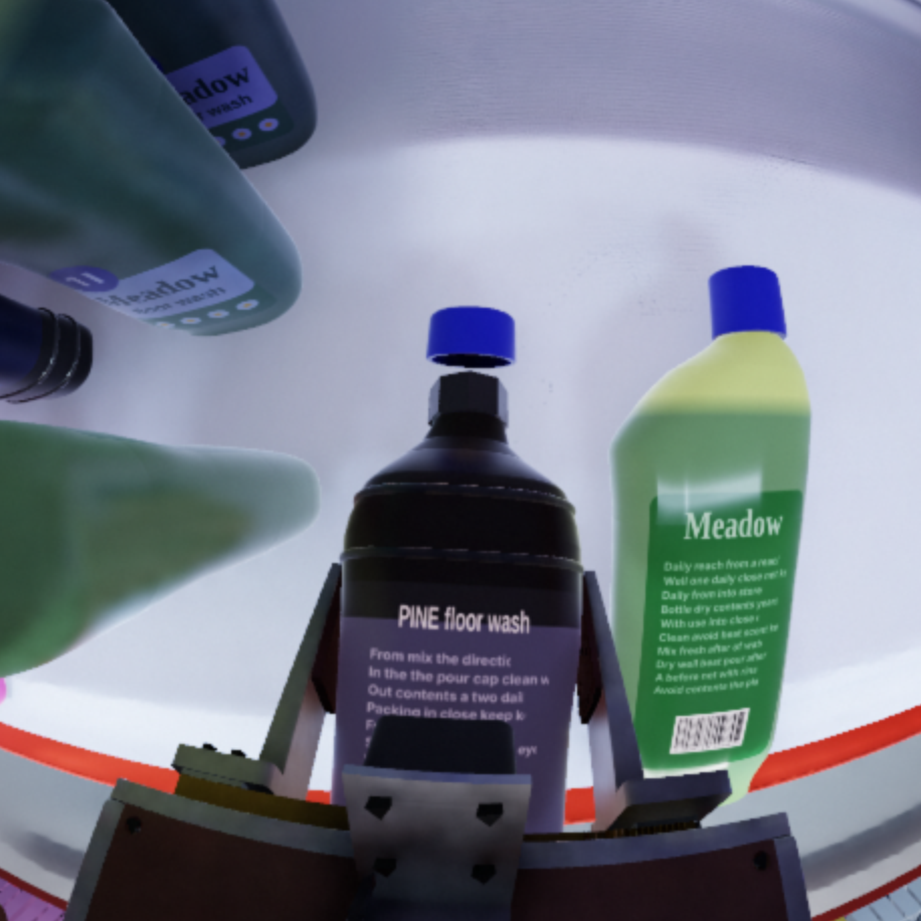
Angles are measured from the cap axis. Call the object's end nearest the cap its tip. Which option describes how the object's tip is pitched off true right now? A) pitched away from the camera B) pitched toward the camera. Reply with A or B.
A

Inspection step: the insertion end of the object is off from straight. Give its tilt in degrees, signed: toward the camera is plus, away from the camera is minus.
-23°

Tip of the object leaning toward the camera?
No
